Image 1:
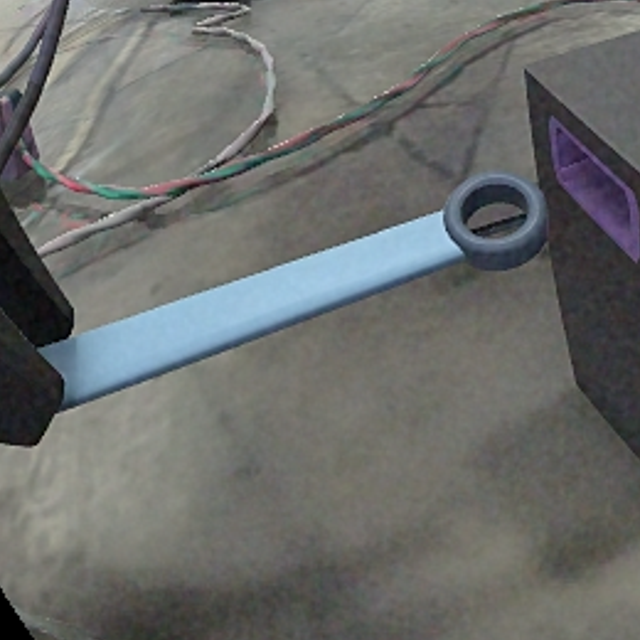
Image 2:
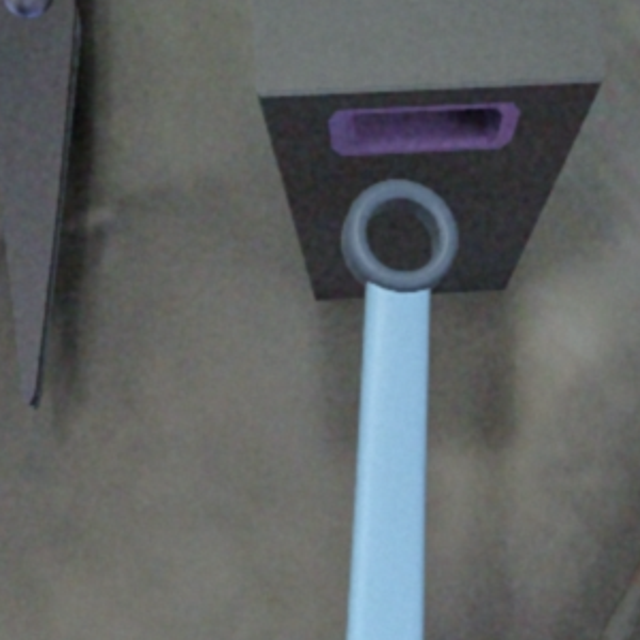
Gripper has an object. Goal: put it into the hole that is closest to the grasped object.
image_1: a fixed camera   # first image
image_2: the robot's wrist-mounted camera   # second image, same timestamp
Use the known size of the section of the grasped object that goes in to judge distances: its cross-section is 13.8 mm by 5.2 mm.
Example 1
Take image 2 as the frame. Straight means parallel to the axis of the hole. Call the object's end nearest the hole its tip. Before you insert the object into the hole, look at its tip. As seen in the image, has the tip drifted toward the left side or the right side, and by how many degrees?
The right side, 6 degrees

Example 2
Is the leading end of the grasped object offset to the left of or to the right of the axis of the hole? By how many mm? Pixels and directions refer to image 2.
3 mm left

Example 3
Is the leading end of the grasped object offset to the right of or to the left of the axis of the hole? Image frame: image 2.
Left

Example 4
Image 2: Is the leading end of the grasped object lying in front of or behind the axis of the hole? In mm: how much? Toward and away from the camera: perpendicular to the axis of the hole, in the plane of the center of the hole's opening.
2 mm behind

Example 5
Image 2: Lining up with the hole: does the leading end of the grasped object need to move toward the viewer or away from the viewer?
Toward

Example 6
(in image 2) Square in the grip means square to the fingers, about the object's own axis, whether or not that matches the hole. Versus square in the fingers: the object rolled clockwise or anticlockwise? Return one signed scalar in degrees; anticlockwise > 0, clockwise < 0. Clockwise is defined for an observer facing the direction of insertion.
-11

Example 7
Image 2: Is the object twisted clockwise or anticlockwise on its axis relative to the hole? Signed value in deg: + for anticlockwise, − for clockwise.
-11

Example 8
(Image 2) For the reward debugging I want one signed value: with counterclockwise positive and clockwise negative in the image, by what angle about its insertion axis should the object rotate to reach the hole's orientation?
11°
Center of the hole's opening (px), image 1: (591, 186)
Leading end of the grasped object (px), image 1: (544, 202)
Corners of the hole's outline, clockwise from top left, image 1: (554, 123), (629, 194), (631, 253), (560, 179)
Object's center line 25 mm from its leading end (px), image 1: (367, 265)
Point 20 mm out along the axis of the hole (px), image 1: (452, 246)
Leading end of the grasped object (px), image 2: (402, 184)
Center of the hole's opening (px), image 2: (423, 130)
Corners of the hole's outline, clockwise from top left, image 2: (344, 114), (504, 107), (494, 145), (348, 152)
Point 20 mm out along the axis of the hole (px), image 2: (435, 292)
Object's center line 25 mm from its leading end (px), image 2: (394, 388)
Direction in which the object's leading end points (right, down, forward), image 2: [0.03, -0.99, 0.10]
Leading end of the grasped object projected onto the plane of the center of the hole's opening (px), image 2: (398, 139)
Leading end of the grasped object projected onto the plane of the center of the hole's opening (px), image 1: (580, 186)
